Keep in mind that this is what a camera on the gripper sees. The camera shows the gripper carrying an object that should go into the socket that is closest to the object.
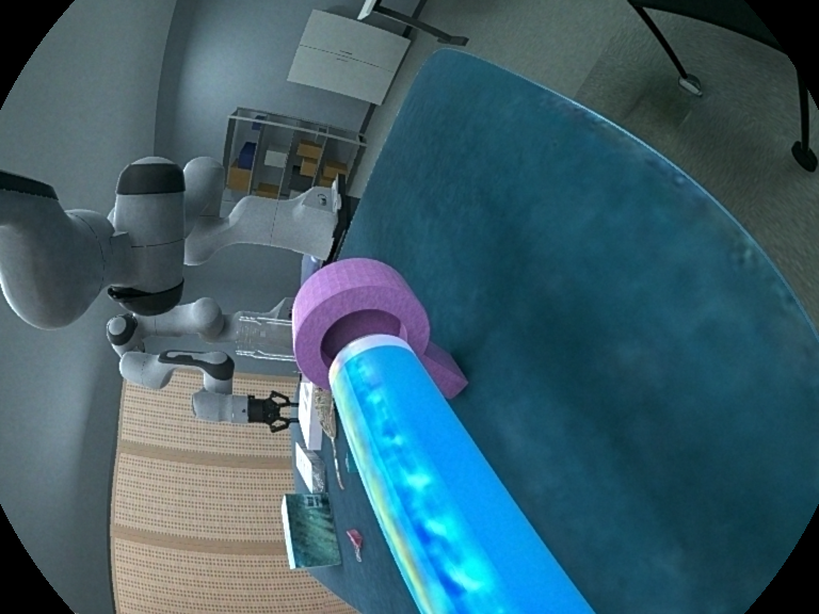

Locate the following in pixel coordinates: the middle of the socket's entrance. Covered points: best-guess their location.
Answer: [364, 347]
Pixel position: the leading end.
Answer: [370, 365]
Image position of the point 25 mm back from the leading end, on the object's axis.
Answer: [385, 398]
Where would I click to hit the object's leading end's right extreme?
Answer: [405, 350]
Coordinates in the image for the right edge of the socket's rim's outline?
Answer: [406, 332]
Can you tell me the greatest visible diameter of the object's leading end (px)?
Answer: 78
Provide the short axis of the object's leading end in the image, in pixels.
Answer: 56
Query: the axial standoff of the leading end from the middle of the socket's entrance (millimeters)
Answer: 14.9
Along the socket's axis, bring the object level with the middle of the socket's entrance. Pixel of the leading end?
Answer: [363, 347]
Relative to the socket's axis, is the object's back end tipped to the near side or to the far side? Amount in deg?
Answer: 1° to the near side
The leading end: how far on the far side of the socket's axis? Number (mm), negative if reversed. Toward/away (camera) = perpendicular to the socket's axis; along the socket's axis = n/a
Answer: 0.1
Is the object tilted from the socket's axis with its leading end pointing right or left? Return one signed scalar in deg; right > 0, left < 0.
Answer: -4
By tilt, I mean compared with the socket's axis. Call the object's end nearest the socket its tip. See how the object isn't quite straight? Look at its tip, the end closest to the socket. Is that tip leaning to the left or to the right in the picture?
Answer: Left
